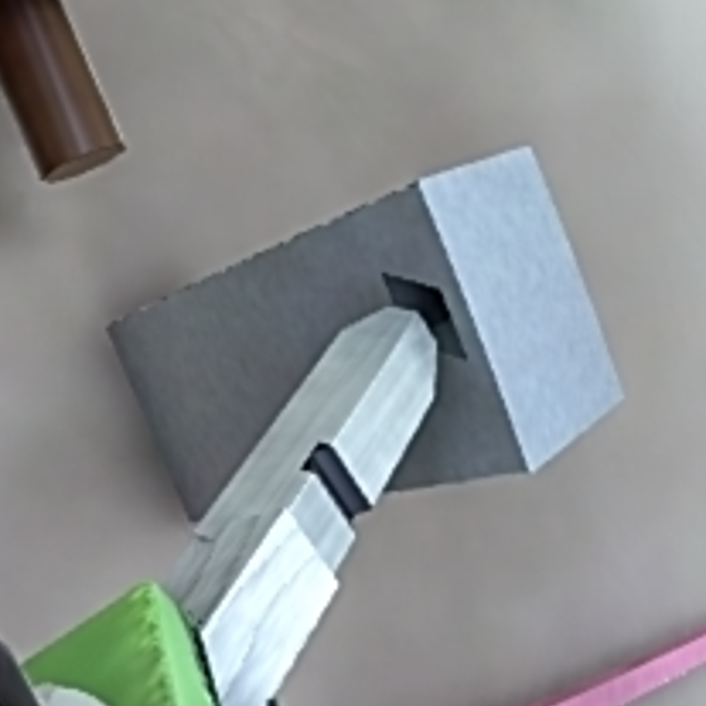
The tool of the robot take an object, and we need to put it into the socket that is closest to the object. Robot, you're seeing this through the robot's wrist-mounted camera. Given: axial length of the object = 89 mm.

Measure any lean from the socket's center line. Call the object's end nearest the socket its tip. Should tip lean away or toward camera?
toward
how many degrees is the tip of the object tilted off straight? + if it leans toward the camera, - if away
-8°
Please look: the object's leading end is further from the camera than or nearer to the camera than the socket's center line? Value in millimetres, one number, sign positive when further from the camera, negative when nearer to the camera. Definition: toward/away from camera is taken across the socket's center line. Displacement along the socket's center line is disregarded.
0.2
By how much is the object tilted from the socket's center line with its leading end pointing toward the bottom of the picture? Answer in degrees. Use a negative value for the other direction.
-17
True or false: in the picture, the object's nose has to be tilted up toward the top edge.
False
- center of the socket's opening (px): [424, 315]
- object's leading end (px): [412, 324]
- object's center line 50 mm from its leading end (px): [282, 526]
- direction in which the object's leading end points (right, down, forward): [0.49, -0.63, 0.61]
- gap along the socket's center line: 3.4 mm
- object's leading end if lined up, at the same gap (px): [412, 321]
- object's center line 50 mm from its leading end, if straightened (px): [183, 443]
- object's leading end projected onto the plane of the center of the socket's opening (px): [425, 318]
